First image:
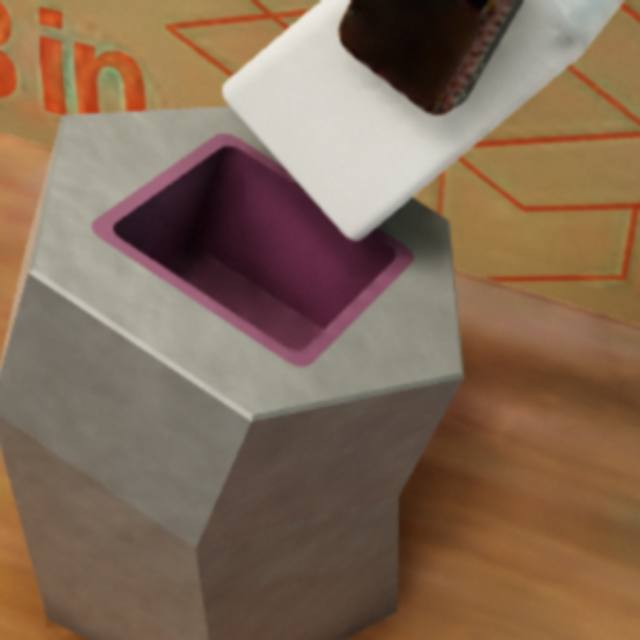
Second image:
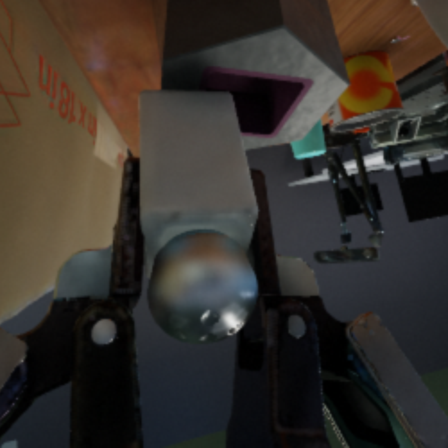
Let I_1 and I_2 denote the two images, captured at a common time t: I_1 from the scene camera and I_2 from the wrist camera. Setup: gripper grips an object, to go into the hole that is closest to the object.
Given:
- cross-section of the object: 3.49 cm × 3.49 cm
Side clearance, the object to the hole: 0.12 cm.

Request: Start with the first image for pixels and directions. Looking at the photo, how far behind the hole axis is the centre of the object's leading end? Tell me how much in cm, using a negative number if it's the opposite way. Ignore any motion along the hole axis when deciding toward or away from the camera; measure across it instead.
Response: 2.5
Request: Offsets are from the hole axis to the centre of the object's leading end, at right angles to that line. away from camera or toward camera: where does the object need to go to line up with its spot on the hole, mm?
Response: toward camera, 25 mm
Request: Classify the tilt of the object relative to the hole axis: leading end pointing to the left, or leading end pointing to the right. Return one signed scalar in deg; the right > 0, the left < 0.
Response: -22
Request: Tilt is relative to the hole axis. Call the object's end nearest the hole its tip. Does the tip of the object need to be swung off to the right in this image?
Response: Yes.
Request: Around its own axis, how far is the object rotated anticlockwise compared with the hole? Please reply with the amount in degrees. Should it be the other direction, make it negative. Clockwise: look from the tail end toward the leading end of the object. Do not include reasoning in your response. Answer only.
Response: 4
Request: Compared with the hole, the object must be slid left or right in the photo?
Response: Left
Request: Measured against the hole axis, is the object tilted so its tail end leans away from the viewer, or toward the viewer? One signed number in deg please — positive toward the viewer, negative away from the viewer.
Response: 10
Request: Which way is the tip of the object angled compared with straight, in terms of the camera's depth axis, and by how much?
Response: Away from the camera, 10°
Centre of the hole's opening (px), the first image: (261, 242)
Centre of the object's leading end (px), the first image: (330, 125)
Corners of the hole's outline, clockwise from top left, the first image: (106, 229), (228, 141), (401, 253), (297, 355)
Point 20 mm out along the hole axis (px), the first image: (297, 151)
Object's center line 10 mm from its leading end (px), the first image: (365, 97)
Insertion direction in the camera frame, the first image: [-0.38, 0.69, 0.61]
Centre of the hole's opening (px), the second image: (245, 108)
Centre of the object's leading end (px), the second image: (184, 129)
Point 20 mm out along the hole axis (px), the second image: (248, 149)
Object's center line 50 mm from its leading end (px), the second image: (195, 227)
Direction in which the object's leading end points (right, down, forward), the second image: [-0.12, -0.63, 0.77]
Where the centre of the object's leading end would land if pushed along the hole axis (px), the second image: (185, 108)
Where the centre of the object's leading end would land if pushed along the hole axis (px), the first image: (311, 170)
